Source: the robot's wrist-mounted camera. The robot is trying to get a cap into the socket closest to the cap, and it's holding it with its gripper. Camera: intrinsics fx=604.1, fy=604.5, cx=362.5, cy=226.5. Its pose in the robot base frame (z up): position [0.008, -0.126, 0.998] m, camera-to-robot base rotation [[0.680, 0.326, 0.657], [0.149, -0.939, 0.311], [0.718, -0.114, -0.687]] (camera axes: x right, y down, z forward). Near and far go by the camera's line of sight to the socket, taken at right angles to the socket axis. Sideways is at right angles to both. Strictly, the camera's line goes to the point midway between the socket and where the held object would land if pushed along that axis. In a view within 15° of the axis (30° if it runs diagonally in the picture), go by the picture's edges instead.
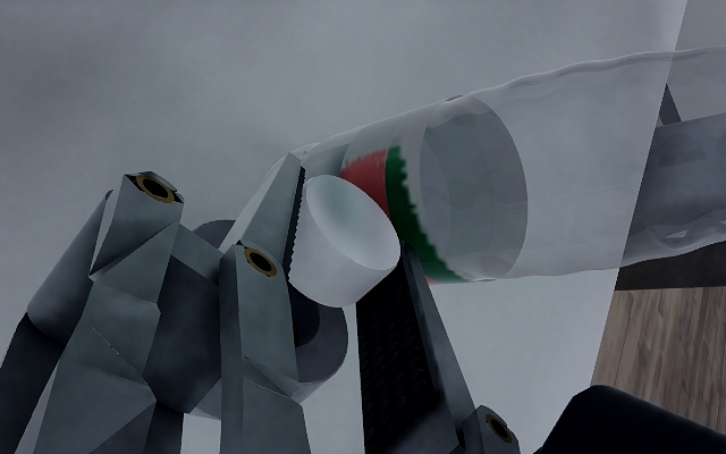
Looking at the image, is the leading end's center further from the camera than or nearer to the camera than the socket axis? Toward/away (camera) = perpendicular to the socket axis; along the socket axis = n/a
nearer
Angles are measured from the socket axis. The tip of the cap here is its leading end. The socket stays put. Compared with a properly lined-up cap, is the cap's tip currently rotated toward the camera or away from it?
The tip is rotated 3.0° away from the camera.
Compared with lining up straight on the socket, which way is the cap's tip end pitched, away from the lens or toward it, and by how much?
Away from the lens, 3.0°
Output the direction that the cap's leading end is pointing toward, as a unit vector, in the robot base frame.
[0.09, -0.51, -0.86]
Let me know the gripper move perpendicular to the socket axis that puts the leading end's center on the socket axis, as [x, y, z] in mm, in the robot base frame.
[-0.1, 2.4, -1.6]
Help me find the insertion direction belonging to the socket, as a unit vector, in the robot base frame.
[0.07, -0.55, -0.83]
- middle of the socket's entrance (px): [271, 295]
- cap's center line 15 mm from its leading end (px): [347, 228]
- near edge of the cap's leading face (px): [289, 286]
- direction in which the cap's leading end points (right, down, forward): [-0.63, 0.60, 0.49]
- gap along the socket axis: 20.9 mm
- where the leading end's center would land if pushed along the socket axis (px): [273, 302]
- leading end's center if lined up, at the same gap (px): [312, 252]
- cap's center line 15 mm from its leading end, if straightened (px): [347, 226]
